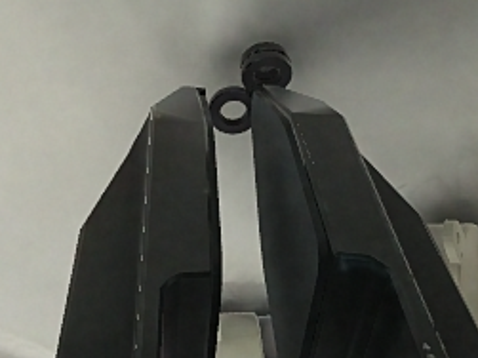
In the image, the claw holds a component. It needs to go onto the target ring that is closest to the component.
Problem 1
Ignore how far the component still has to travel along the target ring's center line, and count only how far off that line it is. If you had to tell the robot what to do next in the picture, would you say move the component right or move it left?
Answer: I'd say move it right.
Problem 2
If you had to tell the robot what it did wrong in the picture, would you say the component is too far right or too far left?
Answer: I'd say it's too far left.
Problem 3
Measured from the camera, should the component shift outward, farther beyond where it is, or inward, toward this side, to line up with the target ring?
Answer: Inward
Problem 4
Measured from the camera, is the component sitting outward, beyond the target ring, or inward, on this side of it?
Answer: Outward
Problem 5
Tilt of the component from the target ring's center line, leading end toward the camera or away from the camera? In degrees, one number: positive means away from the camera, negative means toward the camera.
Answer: 14
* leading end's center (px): (232, 107)
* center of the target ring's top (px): (267, 77)
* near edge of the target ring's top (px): (264, 57)
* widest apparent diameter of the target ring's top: 52 px
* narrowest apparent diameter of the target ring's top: 39 px
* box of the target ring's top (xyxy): [241, 57, 292, 96]
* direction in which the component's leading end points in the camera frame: [0.01, -0.45, 0.89]
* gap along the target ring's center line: 2.3 mm
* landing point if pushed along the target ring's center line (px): (231, 99)
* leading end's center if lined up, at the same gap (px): (268, 85)
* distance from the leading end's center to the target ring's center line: 8.2 mm
